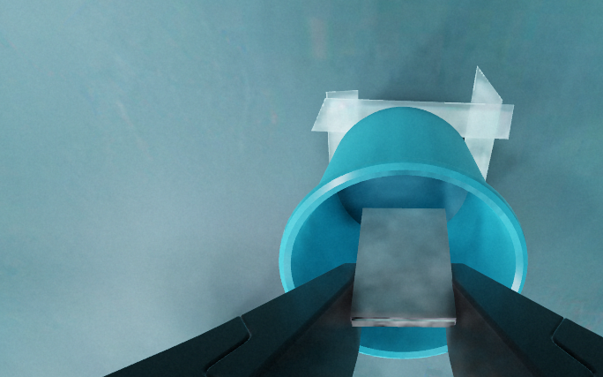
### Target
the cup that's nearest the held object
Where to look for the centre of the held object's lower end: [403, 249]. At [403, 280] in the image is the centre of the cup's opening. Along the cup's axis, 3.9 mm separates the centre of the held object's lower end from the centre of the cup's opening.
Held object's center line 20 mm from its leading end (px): [403, 315]
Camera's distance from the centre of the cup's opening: 11.1 cm
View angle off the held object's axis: 45°
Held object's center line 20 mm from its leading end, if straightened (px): [404, 304]
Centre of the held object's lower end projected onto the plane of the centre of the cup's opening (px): [403, 240]
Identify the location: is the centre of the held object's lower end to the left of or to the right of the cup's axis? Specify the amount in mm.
0 mm
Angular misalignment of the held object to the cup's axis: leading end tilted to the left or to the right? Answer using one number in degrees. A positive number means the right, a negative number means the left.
1
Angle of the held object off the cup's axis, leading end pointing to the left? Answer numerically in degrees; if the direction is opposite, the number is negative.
-1
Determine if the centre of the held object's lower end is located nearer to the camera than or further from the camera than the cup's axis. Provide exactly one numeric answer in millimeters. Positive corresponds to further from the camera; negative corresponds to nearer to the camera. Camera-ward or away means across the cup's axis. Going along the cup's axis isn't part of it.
-13
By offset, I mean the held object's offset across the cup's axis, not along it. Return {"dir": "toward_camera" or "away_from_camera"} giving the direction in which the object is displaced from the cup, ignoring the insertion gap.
{"dir": "toward_camera"}
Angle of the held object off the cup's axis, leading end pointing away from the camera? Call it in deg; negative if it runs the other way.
-10
